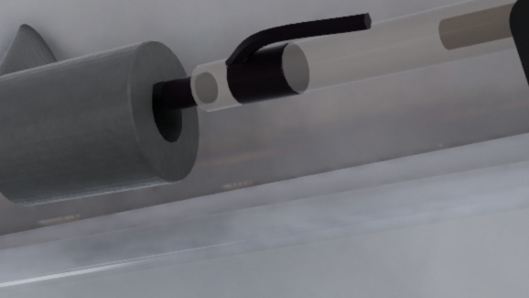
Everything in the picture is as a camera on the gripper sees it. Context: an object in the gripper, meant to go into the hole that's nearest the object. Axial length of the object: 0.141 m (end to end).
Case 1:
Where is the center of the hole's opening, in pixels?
[166, 110]
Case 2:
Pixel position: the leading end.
[170, 95]
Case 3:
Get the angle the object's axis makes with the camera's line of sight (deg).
53 degrees
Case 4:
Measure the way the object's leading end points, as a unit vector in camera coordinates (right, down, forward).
[-0.75, 0.18, 0.64]
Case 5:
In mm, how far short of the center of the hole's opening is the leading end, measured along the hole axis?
3.3 mm
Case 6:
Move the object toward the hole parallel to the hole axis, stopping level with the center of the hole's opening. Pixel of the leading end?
[157, 98]
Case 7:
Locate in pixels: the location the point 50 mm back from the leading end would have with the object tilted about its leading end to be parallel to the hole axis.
[382, 52]
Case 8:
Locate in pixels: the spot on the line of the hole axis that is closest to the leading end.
[178, 108]
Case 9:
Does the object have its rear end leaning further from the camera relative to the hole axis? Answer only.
no
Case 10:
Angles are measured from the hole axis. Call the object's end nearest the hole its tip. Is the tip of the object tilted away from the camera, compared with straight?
Yes
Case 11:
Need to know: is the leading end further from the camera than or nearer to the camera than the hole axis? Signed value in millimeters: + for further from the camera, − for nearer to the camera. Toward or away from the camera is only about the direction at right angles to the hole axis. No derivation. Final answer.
-3.2
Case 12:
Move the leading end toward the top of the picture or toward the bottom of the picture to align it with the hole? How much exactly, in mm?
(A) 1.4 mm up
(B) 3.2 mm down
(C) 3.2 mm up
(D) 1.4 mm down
B
